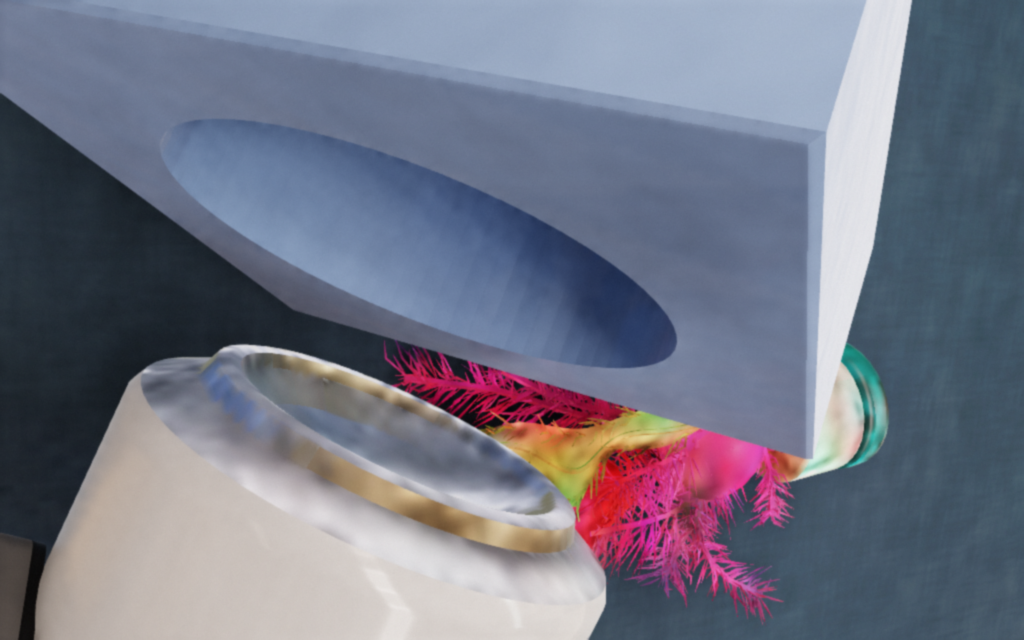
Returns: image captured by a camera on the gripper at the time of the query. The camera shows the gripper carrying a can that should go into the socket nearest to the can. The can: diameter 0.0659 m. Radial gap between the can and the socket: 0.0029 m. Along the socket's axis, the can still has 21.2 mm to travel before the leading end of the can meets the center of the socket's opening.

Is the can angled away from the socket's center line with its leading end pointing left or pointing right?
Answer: Right

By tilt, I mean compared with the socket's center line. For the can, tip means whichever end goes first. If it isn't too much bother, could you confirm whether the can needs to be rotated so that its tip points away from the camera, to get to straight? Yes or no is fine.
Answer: Yes
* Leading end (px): [403, 426]
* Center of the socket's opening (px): [419, 264]
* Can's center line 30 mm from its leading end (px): [305, 630]
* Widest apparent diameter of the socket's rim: 555 px
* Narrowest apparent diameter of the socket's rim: 146 px
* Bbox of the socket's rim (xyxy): [160, 118, 675, 367]
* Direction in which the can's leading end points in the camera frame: [0.44, -0.90, -0.07]
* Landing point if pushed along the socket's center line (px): [461, 279]
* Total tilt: 18°
